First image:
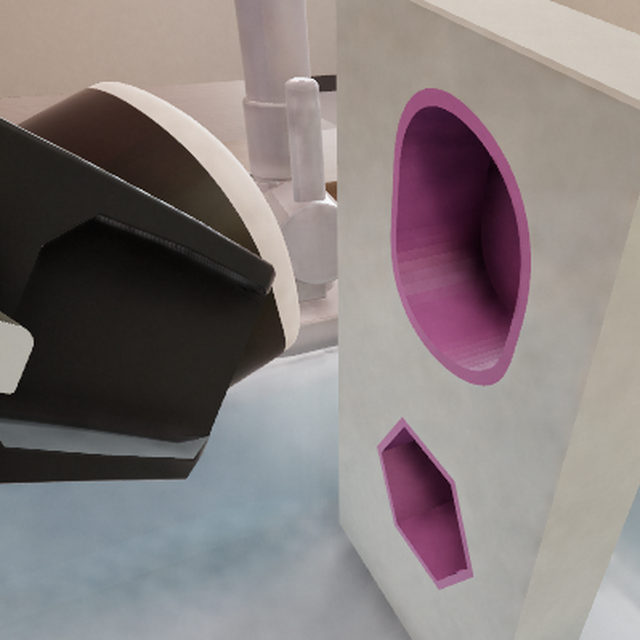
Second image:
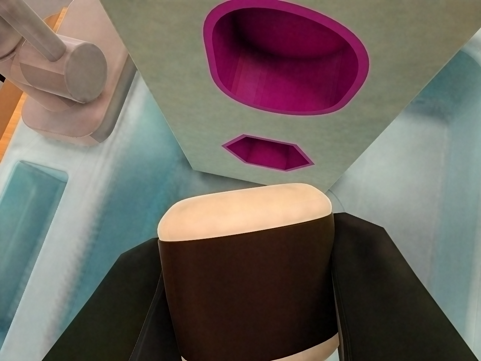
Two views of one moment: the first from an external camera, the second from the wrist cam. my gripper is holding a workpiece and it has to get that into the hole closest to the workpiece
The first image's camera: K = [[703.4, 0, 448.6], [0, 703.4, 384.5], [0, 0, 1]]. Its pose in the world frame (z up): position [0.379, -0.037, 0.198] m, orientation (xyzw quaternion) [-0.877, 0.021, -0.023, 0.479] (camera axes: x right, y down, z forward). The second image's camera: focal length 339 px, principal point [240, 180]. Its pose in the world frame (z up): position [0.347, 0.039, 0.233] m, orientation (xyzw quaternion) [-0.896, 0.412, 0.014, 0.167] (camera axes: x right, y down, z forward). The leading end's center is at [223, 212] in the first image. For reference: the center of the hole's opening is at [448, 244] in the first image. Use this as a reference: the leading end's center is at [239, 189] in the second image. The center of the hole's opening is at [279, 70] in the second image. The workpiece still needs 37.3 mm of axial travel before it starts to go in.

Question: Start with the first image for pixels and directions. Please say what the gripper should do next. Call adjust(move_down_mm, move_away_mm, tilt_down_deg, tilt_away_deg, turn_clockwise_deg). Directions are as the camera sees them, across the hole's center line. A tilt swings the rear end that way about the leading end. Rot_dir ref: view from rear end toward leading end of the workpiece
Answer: adjust(11.2, 3.6, -22, 11, 0)
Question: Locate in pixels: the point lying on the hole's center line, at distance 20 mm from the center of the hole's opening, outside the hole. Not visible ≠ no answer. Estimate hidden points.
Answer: [343, 268]
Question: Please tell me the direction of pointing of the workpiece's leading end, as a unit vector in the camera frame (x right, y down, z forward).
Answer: [0.61, -0.62, 0.49]
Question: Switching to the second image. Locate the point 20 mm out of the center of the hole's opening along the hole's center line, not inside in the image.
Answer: [265, 137]
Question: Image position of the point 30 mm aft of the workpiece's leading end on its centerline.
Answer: [260, 332]
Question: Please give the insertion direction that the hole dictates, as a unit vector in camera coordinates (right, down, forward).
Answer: [0.22, -0.94, 0.25]
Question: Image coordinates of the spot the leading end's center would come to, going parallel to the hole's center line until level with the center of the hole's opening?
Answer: [273, 41]
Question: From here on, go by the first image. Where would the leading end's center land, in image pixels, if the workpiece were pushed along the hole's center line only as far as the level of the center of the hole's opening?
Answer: [447, 175]
